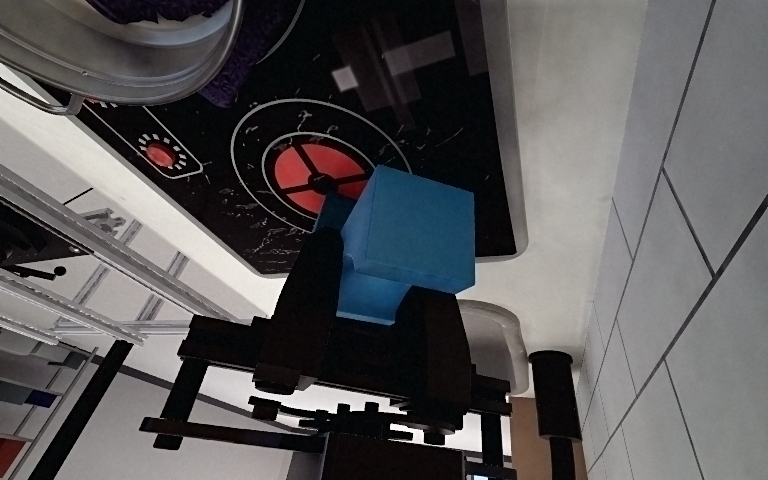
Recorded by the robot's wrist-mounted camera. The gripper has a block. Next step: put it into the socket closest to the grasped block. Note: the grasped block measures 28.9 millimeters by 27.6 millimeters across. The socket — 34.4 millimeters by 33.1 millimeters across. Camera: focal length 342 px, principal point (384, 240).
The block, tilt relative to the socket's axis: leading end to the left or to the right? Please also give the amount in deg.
1.5° right

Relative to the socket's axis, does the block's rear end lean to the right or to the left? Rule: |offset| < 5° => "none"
none

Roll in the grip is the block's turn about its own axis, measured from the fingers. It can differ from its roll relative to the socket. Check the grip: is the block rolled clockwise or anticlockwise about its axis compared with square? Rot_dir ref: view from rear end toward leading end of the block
Anticlockwise

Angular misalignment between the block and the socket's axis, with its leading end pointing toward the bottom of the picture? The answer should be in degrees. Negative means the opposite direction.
-8.7

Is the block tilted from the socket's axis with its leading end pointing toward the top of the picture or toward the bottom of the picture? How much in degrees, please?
8.7° up

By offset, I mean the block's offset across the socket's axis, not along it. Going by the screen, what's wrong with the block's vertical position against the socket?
It's low

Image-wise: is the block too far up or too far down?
Too far down

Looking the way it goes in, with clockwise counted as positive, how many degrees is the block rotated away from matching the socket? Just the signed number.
-5.2

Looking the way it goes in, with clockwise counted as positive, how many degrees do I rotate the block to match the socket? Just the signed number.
+5.2
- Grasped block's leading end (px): (359, 286)
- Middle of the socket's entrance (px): (357, 289)
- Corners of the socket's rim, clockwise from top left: (327, 246), (397, 268), (389, 336), (308, 315)
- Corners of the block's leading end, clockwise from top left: (330, 247), (395, 262), (389, 325), (318, 313)
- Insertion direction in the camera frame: [-0.36, 0.51, 0.78]
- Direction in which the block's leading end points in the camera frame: [-0.33, 0.38, 0.86]
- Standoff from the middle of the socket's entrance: 7 mm
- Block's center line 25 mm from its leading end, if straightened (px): (381, 257)
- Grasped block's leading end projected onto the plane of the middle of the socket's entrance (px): (354, 293)
